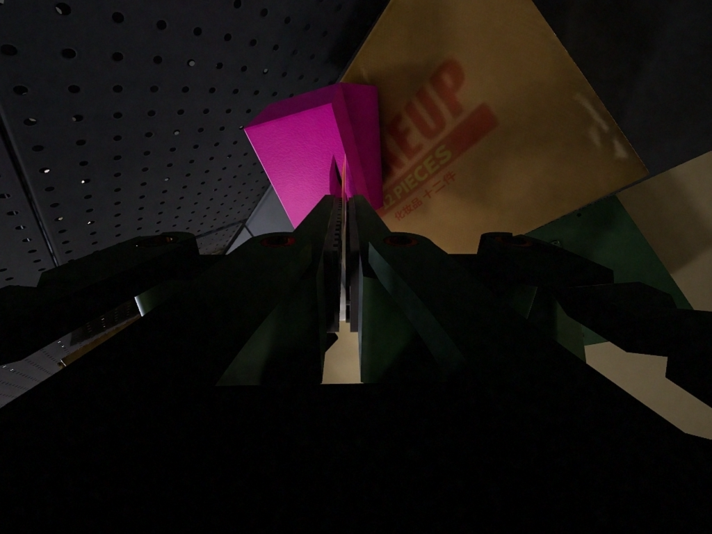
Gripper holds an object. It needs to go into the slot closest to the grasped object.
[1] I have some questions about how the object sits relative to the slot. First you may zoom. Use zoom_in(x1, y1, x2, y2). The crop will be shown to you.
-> zoom_in(280, 90, 460, 270)
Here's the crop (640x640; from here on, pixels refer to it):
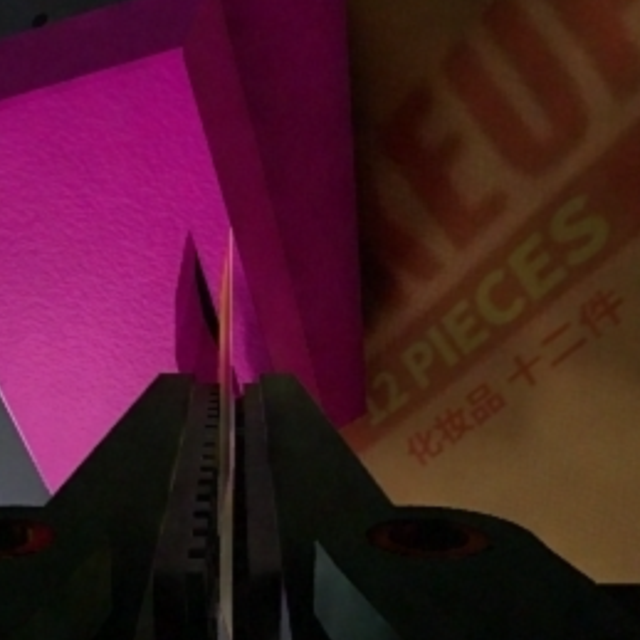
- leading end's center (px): (255, 385)
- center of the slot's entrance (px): (213, 398)
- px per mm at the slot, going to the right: 6.1
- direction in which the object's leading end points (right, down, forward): [-0.02, -0.76, 0.65]
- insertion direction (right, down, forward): [0.04, -0.70, 0.72]
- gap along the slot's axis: 4.9 mm
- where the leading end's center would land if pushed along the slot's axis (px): (256, 369)
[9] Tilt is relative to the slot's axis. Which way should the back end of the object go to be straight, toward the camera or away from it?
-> Toward the camera, by 5°.
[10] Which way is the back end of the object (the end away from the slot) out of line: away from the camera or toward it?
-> Away from the camera
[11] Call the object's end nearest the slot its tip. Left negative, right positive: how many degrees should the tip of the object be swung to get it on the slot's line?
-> 5°
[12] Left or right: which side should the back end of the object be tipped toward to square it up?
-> Left
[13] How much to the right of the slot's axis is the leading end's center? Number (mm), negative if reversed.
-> 6.3
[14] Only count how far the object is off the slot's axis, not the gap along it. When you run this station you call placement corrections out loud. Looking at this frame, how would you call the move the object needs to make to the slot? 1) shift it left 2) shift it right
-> 1
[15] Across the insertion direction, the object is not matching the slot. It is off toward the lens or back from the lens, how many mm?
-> Toward the lens, 6.4 mm.
